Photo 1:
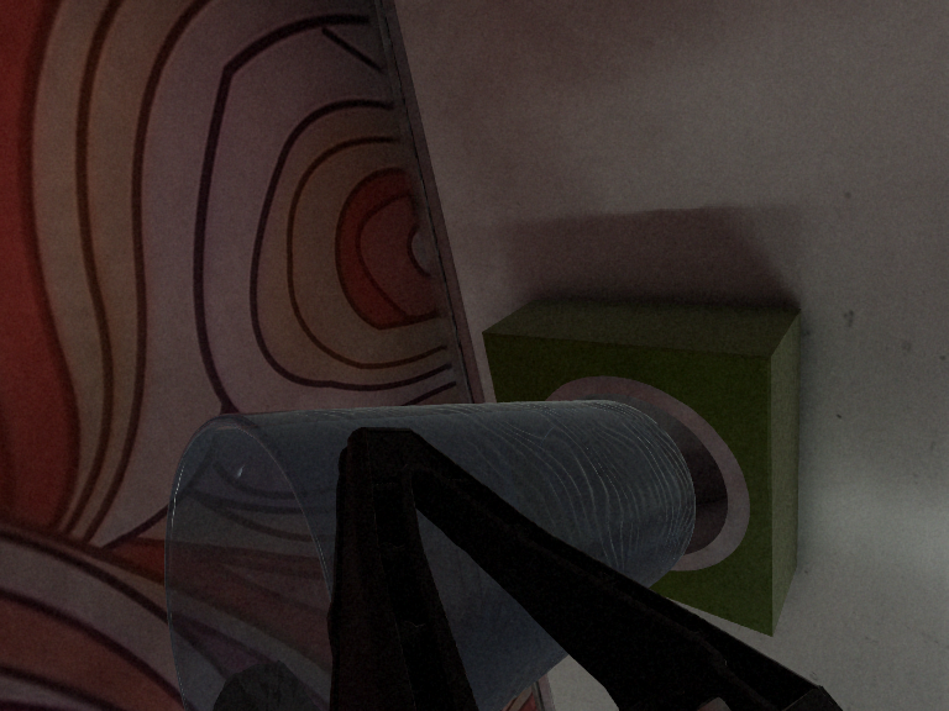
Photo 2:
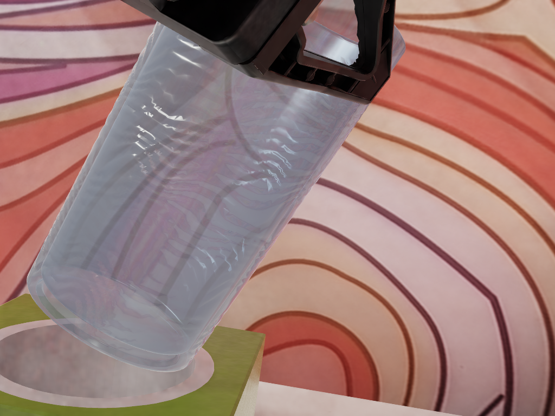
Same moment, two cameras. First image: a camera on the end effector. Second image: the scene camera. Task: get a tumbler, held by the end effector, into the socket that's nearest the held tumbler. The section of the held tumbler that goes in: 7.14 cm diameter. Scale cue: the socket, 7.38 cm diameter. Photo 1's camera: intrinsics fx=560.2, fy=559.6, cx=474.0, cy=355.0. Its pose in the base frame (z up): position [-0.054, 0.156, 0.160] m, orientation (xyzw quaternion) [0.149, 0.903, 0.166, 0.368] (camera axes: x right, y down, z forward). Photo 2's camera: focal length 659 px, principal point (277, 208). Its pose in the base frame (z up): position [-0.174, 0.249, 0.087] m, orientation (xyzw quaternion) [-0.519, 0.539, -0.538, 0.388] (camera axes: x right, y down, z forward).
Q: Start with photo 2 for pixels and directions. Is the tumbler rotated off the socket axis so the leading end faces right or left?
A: Left

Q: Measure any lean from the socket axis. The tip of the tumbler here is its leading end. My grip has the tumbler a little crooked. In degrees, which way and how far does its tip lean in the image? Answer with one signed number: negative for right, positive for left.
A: 23°
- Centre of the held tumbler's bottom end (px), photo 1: (608, 489)
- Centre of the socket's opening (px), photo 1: (628, 477)
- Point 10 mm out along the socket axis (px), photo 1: (617, 491)
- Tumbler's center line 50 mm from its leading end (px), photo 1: (523, 520)
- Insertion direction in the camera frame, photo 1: [0.61, -0.41, 0.67]
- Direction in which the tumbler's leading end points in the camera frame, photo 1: [0.69, -0.02, 0.72]
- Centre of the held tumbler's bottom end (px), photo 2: (110, 319)
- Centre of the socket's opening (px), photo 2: (96, 355)
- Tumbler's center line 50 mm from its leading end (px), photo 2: (178, 205)
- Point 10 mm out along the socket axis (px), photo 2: (99, 329)
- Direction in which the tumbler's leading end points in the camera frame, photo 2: [-0.52, 0.85, 0.07]
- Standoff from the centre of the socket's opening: 14.0 mm
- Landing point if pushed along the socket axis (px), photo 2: (106, 355)
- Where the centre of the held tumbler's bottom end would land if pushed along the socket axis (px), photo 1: (624, 469)
